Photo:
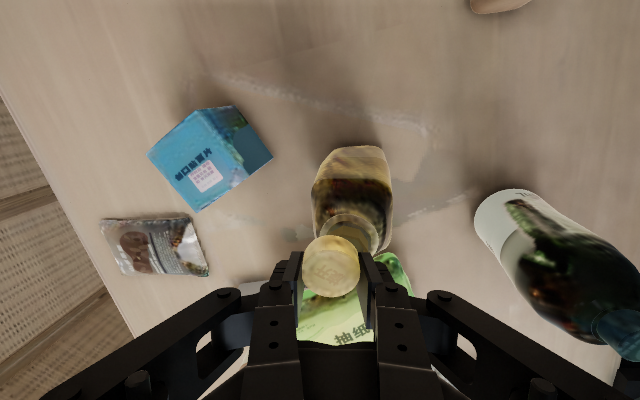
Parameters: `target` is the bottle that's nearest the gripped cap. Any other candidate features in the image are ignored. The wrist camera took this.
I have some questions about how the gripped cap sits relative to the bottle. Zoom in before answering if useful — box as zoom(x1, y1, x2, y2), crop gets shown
zoom(260, 180, 380, 300)
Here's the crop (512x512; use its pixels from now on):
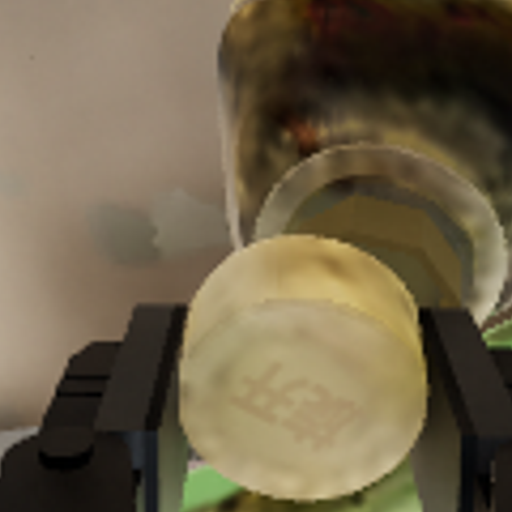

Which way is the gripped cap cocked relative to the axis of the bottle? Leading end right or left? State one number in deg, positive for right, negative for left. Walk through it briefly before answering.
Leading end at (301, 334)
10 mm back along its center line: (305, 380)
If it were straight, that would be at (291, 381)
The difference has a component of 13.5 px right
At about 8.35 px/mm, that's 13.5 / 8.35 = 1.6 mm
Its tail end leans asin(1.6 / 10) = 9° that way, so its leading end points left
Answer: -9

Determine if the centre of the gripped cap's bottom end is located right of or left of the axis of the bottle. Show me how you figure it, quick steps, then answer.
Leading end at (301, 334), bottle at (366, 314)
Gap along the axis ≈ 5.7 mm
Pushed straight on, it lands at (307, 310)
Its miss has a component of 59.5 px left
Scale that way ≈ 7.62 px/mm
Offset = 59.5 / 7.62 = 7.8 mm
Answer: left
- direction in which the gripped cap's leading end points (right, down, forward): [-0.01, -0.36, 0.93]
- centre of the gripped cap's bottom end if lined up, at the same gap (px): (363, 339)
